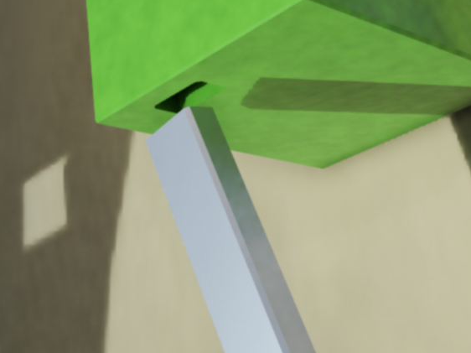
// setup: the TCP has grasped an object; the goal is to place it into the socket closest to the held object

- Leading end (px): [177, 125]
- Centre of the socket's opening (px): [189, 97]
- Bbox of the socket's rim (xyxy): [151, 80, 227, 114]
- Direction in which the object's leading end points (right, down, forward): [-0.35, -0.82, 0.45]
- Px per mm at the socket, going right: 5.8
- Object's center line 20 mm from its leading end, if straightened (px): [191, 246]
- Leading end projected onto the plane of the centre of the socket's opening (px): [172, 88]

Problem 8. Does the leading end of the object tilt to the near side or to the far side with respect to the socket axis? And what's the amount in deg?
0°

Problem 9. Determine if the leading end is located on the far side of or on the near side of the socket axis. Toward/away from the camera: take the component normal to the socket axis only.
Near side

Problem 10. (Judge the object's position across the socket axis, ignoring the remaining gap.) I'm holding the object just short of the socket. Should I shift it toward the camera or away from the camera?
I should shift it away from the camera.

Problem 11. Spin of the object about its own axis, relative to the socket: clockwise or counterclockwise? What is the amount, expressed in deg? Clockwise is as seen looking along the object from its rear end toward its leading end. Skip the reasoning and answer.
1° clockwise

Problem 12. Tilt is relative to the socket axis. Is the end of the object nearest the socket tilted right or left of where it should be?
left

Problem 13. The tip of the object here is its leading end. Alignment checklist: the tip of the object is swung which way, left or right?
left
